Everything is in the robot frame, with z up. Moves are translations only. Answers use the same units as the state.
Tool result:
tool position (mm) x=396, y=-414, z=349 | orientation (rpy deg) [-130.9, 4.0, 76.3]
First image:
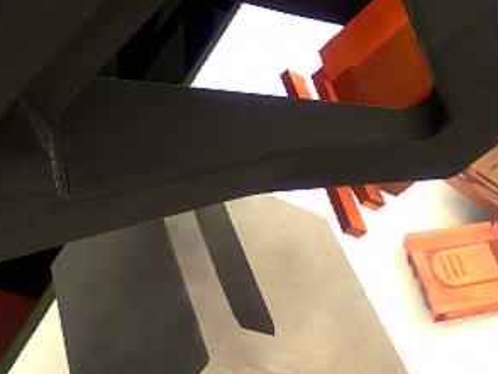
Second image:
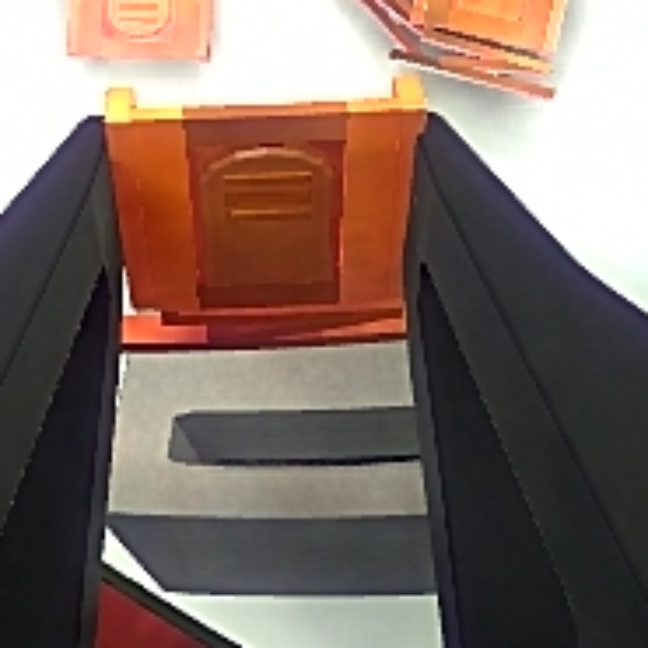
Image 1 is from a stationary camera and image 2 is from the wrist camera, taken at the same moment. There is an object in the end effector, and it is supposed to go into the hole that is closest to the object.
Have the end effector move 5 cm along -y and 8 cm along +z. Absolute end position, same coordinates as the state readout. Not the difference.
x=396, y=-464, z=429
